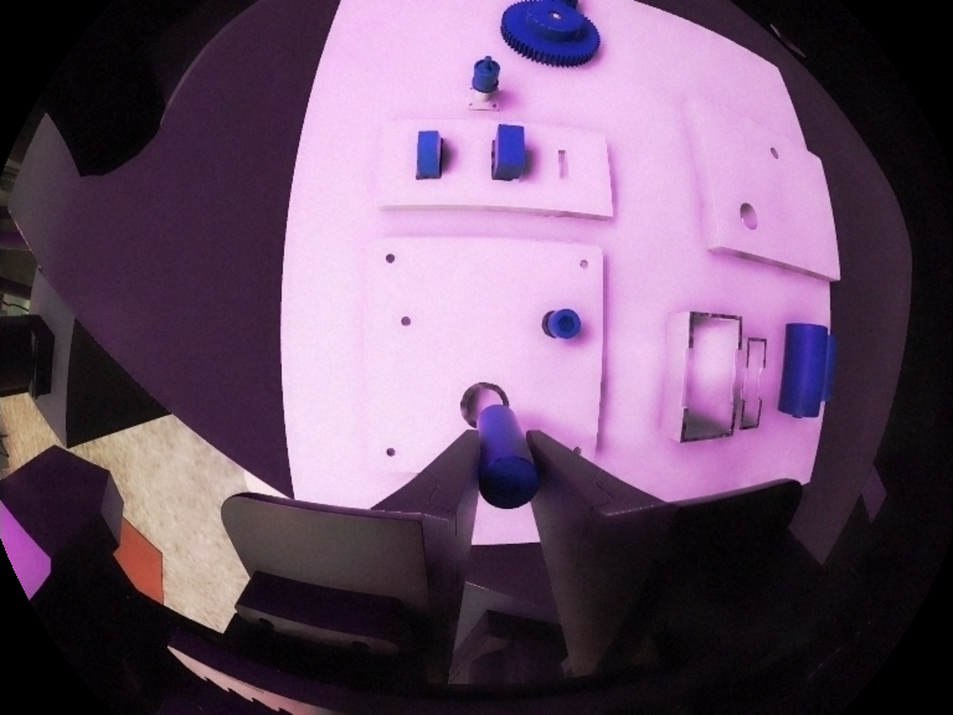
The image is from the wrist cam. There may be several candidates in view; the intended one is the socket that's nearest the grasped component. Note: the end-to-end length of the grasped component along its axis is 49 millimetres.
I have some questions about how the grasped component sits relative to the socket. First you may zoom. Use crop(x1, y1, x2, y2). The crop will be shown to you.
crop(420, 360, 570, 510)
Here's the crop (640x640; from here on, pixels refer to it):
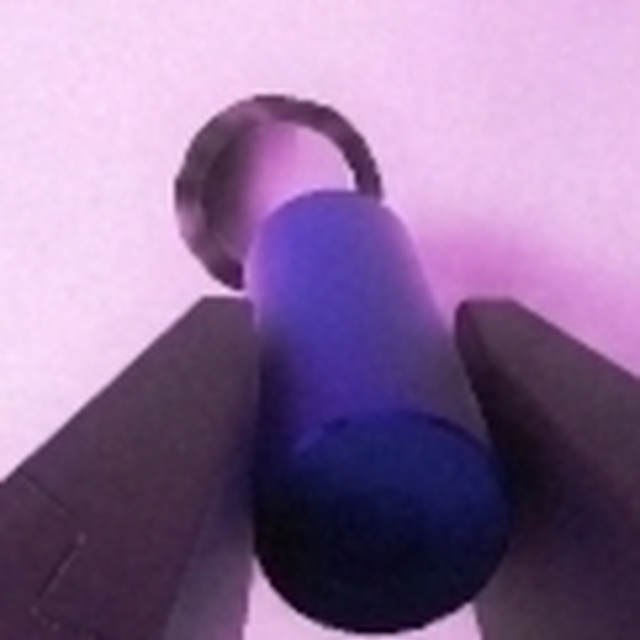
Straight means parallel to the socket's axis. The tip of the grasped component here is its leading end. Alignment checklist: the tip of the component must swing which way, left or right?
left
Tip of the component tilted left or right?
Right
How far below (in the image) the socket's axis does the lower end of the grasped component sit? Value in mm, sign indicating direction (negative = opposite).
0.8
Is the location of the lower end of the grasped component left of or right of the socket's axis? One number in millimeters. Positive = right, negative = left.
2.7
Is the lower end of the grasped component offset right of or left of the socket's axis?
Right
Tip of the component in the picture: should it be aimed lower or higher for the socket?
lower
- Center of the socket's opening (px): (279, 199)
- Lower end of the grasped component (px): (331, 270)
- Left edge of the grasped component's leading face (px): (244, 271)
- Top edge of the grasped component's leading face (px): (333, 187)
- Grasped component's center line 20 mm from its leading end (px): (348, 352)
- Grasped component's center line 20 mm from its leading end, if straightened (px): (360, 337)
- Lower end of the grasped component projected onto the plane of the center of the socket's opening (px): (304, 206)
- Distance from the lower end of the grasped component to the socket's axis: 2.8 mm
